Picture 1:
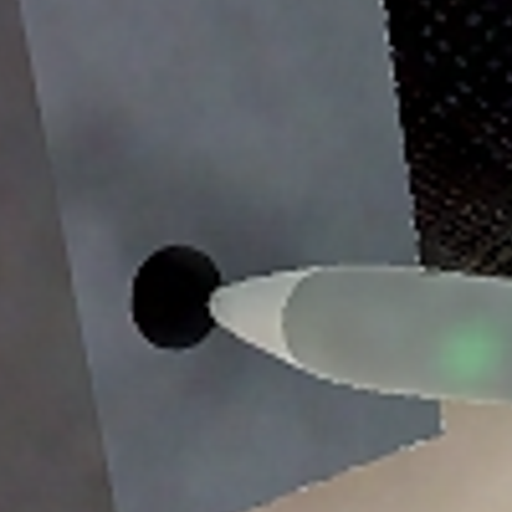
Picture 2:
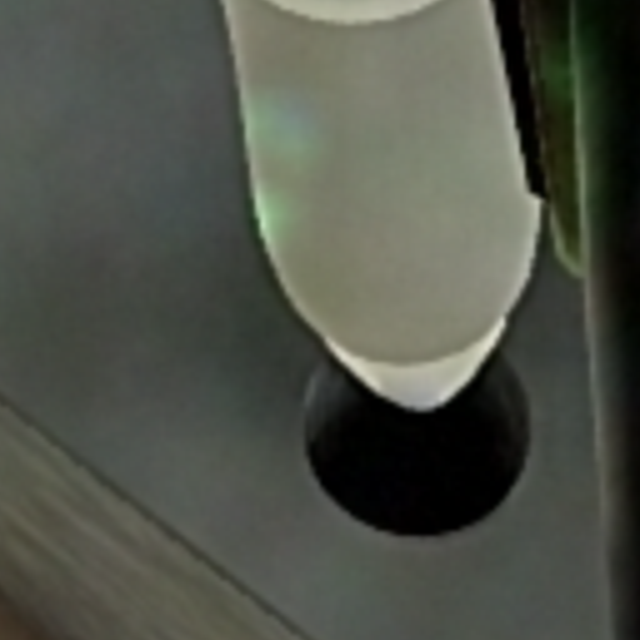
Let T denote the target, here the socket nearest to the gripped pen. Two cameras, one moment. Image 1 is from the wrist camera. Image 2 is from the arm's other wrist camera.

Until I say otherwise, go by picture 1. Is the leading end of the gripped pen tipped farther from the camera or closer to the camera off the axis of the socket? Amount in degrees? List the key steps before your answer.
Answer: If it were straight, the gripped pen would be seen about 39° from end-on
It's seen about 34° from end-on
Its rear end leans 39 - 34 = 5° closer to the camera, so its leading end points farther from the camera
So: farther, 5°
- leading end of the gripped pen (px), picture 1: (224, 305)
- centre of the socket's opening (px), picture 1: (178, 297)
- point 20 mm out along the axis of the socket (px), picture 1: (328, 320)
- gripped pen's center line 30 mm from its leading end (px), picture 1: (437, 333)
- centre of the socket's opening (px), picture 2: (416, 424)
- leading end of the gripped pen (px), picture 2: (420, 373)
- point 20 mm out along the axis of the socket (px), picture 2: (435, 248)
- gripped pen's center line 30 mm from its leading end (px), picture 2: (386, 110)
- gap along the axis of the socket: 6.5 mm
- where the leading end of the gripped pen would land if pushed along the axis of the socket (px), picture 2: (415, 427)
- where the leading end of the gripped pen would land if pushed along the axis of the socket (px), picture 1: (176, 298)
